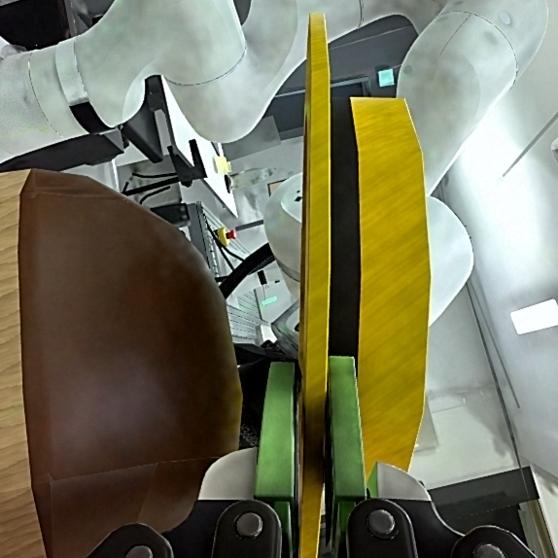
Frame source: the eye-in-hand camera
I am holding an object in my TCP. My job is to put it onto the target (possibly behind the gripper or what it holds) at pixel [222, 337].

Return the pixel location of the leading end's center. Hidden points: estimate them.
[302, 287]

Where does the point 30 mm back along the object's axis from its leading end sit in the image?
[377, 288]

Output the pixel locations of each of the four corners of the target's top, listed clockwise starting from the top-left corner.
[197, 262], [225, 292], [246, 407], [219, 396]

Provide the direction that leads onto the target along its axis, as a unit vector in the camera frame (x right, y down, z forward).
[-0.96, 0.26, 0.06]

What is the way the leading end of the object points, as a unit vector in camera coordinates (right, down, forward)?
[-1.00, -0.02, 0.01]

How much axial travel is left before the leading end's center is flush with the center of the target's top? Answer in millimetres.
32.7 mm

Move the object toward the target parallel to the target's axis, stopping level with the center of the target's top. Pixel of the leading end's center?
[223, 307]

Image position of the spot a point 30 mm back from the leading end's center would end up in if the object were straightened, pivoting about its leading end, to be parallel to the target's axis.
[375, 267]

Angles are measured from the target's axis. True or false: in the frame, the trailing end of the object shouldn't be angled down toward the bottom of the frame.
True

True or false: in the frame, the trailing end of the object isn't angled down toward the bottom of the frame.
False

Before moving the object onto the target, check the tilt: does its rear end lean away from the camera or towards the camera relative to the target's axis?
Away

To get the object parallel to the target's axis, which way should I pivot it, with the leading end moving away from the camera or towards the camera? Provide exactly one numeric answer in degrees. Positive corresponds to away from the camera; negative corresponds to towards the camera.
5

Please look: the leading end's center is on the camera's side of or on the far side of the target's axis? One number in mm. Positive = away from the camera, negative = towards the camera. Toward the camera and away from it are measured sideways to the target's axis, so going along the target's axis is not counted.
14.7

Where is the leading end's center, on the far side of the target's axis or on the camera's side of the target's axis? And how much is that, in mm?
Far side, 14.7 mm
